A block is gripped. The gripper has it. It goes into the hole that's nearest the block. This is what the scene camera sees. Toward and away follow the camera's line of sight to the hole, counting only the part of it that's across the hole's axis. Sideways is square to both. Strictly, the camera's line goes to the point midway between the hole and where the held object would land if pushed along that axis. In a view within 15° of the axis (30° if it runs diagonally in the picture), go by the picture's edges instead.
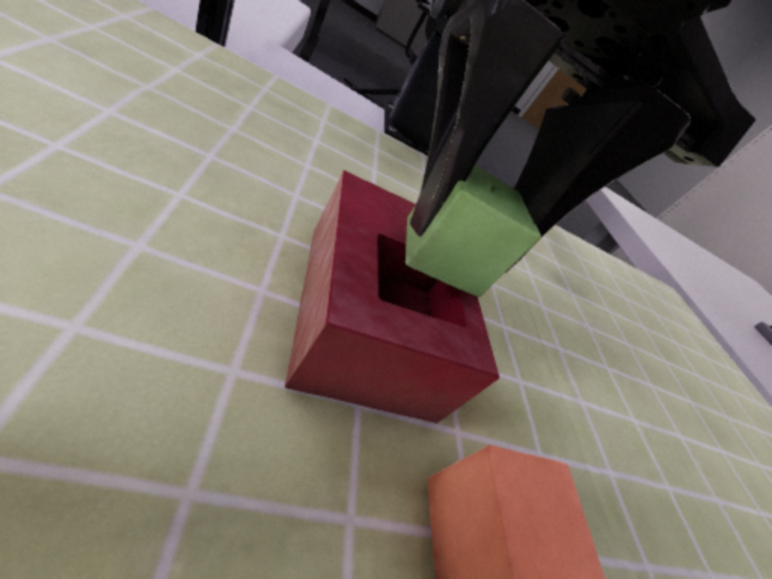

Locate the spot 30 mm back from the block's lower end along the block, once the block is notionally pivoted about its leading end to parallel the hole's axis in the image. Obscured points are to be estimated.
[488, 200]

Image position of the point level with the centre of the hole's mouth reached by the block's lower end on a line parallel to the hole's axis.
[436, 263]

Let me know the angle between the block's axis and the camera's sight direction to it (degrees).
61.6°

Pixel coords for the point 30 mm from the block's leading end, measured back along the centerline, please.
[488, 200]

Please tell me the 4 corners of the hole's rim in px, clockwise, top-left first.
[377, 231], [453, 264], [469, 330], [378, 298]

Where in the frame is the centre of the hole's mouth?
[421, 279]

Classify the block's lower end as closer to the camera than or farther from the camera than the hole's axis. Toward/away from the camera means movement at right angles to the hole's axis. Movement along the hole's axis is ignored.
Farther

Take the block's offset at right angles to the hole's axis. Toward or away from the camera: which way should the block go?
Toward the camera

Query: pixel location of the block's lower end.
[442, 255]

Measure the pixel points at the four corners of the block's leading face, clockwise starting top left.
[407, 215], [472, 249], [481, 300], [405, 264]

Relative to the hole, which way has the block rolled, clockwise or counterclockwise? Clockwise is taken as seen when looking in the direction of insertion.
Clockwise

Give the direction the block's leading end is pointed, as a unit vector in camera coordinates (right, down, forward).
[-0.48, 0.63, 0.61]

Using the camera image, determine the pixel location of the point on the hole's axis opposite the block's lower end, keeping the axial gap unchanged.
[427, 271]
